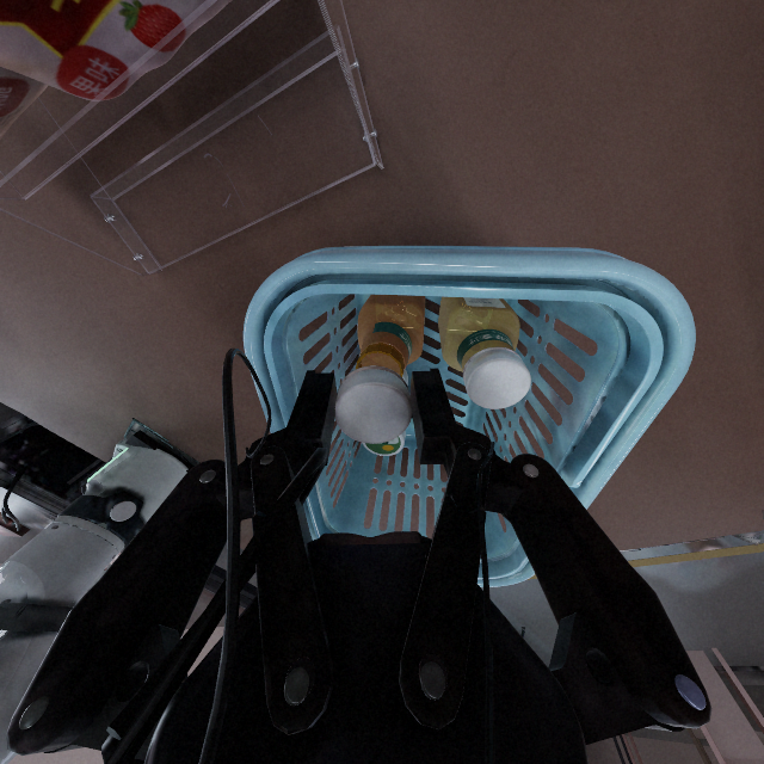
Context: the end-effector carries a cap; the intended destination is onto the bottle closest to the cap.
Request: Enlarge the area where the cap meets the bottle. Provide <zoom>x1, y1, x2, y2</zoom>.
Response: <zoom>300, 290, 440, 430</zoom>
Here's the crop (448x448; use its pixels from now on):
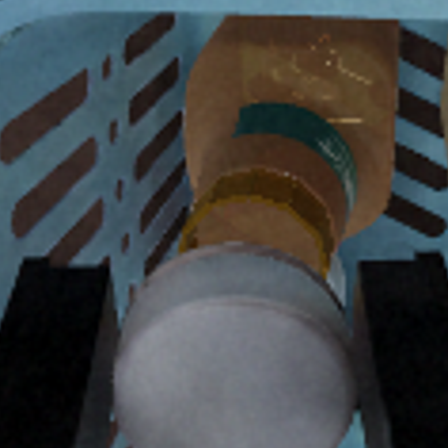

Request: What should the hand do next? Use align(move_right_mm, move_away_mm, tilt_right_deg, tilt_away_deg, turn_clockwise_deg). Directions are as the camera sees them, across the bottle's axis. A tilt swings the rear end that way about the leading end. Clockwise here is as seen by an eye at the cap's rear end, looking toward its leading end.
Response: align(-1.3, 6.4, -9, 4, 0)
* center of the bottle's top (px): (252, 265)
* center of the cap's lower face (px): (235, 342)
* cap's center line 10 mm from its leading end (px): (235, 378)
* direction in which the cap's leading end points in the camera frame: [-0.02, -0.52, 0.86]
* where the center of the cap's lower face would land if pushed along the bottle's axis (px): (265, 242)
